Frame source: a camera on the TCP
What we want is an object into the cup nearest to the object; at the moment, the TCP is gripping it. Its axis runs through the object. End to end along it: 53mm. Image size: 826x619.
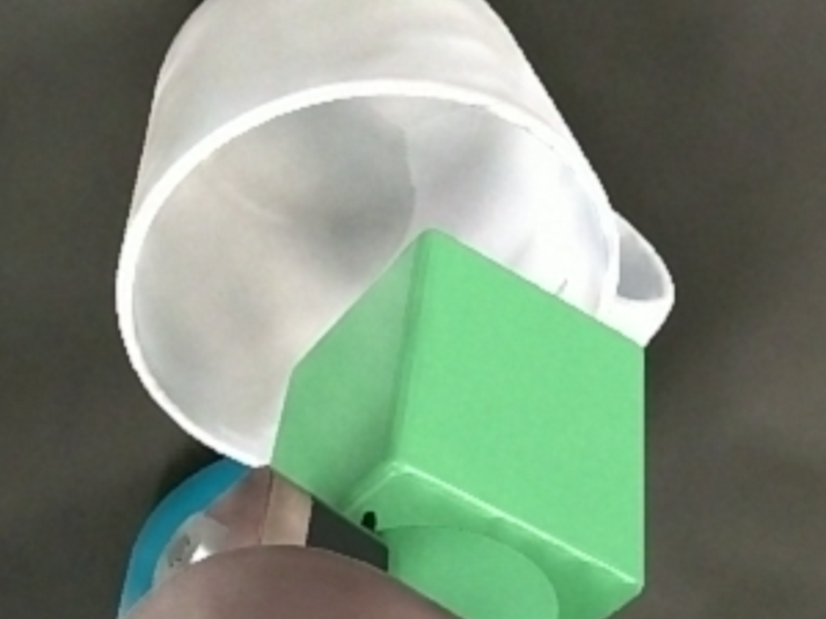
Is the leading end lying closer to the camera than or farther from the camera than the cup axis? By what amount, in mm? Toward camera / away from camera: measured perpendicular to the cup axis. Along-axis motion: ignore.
1.3 mm farther
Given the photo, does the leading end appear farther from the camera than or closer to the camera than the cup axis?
farther
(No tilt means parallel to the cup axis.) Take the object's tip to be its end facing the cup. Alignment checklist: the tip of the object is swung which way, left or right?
right
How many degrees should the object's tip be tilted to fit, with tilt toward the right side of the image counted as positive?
-14°
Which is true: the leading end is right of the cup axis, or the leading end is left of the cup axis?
right
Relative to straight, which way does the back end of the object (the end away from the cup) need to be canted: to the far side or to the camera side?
Camera side
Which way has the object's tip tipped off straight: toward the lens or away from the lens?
Toward the lens, by 5°.
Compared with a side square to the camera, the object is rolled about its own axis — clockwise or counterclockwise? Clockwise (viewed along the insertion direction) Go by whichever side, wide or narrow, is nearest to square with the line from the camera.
clockwise
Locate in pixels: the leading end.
[465, 357]
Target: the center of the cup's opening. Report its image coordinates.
[375, 296]
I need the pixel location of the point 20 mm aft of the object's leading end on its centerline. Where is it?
[449, 487]
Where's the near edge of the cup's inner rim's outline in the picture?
[330, 96]
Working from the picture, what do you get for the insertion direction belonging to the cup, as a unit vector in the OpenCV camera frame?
[-0.17, -0.56, 0.81]
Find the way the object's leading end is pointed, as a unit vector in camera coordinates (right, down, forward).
[0.07, -0.66, 0.75]
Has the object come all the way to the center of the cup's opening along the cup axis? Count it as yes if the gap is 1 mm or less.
no
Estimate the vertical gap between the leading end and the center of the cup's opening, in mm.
13.6
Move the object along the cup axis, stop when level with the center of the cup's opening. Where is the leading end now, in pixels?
[448, 289]
